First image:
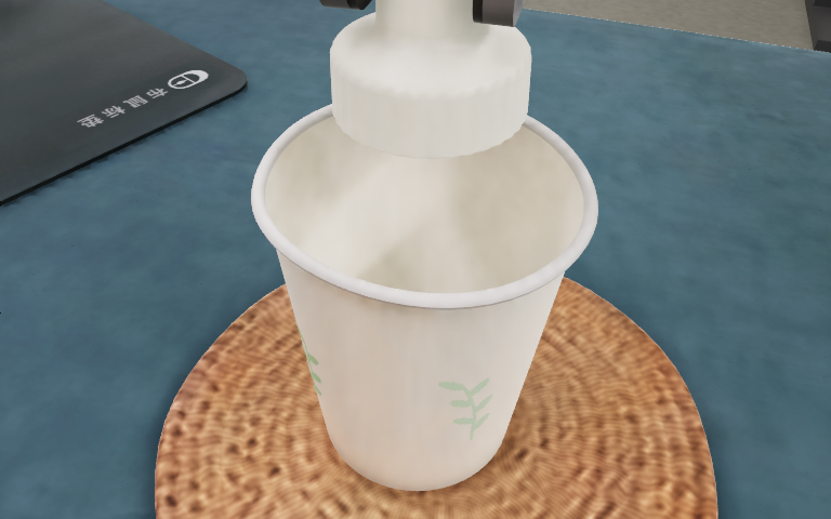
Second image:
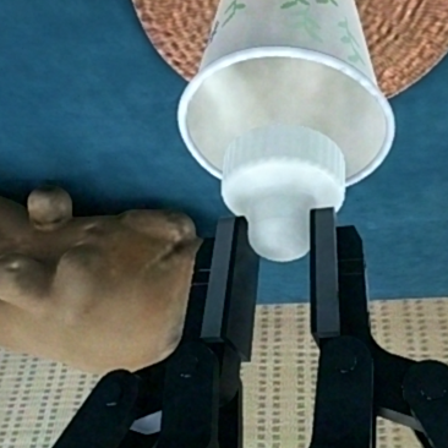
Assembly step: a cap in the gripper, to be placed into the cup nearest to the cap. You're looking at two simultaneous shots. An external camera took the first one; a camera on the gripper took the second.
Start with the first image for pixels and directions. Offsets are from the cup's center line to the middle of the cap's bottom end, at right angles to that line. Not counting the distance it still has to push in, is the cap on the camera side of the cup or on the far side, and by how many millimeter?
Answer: On the far side, 3 mm.
